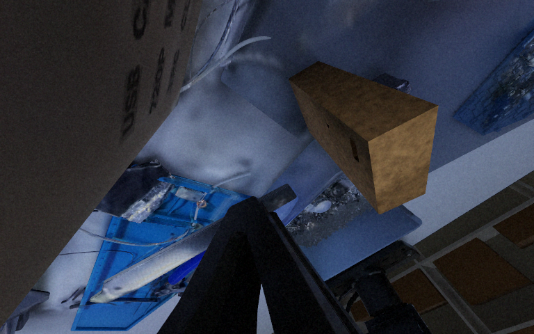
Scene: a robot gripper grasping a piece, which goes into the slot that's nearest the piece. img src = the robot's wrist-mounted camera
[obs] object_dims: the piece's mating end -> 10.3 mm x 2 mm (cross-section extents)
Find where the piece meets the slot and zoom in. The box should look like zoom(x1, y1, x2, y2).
zoom(250, 100, 420, 270)
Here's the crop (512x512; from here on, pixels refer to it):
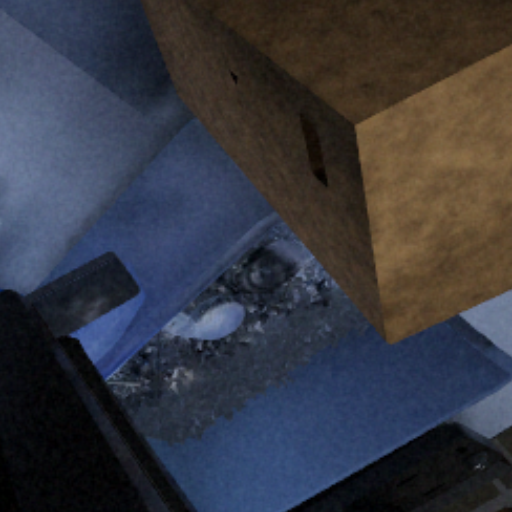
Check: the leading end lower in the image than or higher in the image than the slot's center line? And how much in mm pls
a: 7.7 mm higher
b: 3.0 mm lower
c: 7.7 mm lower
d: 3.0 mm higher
b
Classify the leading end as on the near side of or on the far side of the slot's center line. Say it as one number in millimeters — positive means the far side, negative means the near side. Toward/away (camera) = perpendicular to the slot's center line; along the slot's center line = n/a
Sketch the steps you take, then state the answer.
Leading end at (128, 271), slot at (314, 151)
Gap along the axis ≈ 30.6 mm
Pushed straight in, it lands at (334, 166)
Its miss has a component of 9.9 px to the near side
Scale that way ≈ 2.39 px/mm
Offset = 9.9 / 2.39 = 4.1 mm
=> -4.1
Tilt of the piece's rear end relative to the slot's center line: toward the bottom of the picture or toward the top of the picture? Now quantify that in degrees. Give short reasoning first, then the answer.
Leading end at (128, 271)
10 mm back along its center line: (67, 304)
If it were straight, that would be at (65, 302)
The difference has a component of 2.2 px toward the bottom of the picture
At about 7.14 px/mm, that's 2.2 / 7.14 = 0.3 mm
Its rear end leans asin(0.3 / 10) = 2° that way, so its leading end points toward the top of the picture
=> 2° down
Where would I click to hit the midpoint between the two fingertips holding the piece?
(14, 334)
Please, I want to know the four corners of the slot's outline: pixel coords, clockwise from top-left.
(298, 110), (316, 126), (329, 190), (312, 173)
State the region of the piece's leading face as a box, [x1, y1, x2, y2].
[112, 246, 143, 294]
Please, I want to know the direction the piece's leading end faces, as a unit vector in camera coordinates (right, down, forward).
[0.86, -0.50, -0.14]
